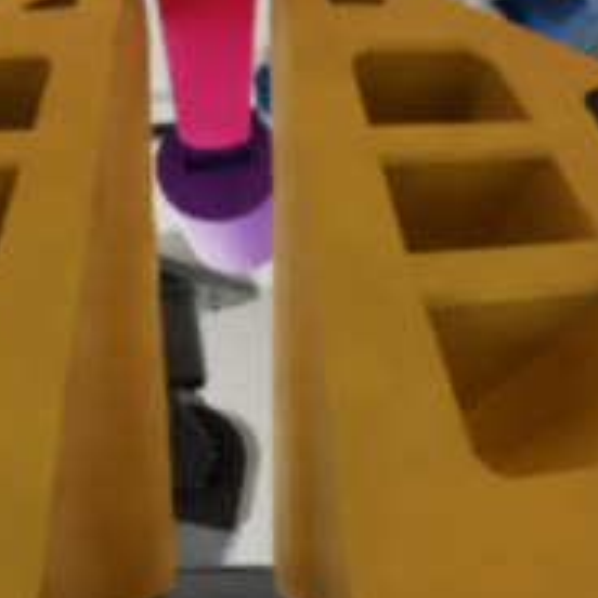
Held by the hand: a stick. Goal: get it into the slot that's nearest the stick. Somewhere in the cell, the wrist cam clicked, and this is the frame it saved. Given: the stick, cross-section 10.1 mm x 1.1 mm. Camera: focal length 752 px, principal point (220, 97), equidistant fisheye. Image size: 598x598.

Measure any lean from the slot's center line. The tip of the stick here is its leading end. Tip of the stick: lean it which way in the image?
Right
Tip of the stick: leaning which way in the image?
Left
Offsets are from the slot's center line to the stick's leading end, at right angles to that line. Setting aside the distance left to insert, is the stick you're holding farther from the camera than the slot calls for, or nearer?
Nearer
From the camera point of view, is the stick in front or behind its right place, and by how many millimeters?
In front, 1.9 mm
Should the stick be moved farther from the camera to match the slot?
Yes
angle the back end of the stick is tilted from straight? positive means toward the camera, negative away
+2.0°
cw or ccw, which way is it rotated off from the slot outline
cw
